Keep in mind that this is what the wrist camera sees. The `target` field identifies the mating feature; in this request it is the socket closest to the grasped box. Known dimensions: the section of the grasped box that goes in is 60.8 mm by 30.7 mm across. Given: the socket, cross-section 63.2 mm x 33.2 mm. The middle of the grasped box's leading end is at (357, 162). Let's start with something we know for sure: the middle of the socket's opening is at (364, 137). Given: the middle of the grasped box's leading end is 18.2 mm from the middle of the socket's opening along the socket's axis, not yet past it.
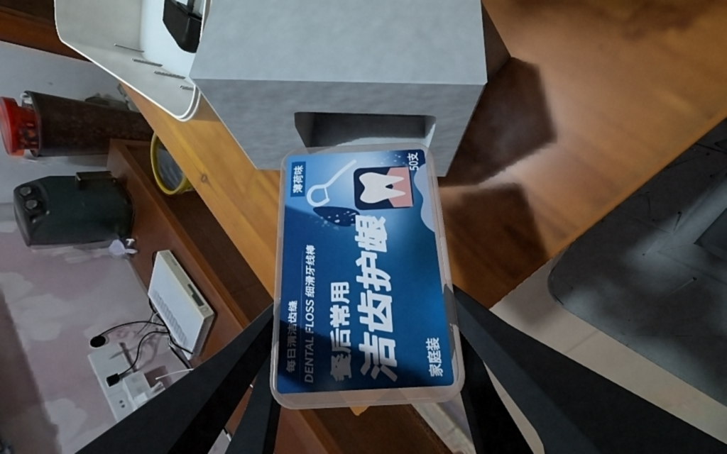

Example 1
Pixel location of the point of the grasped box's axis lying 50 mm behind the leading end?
(363, 277)

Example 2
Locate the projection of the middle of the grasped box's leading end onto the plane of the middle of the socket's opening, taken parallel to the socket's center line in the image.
(360, 127)

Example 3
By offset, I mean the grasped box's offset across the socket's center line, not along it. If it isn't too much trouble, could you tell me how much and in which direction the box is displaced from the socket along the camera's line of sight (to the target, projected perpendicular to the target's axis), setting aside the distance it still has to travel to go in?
7.2 mm toward the camera

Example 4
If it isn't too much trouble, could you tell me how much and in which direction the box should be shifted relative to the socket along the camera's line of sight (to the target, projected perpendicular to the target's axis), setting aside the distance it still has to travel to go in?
7.2 mm away from the camera

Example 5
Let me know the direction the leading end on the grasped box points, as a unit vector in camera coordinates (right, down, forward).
[-0.06, -0.94, 0.34]

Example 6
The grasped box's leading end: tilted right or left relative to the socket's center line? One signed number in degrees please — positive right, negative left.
-7

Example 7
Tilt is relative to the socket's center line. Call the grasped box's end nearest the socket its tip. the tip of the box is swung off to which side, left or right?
left

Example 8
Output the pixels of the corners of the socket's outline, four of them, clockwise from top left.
(289, 111), (438, 115), (426, 158), (306, 154)

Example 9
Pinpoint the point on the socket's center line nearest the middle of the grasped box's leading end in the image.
(361, 171)

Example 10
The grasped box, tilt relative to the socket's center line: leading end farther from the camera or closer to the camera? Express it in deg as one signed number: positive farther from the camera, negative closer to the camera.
1

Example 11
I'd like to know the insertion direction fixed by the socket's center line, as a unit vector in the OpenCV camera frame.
[0.07, -0.94, 0.33]
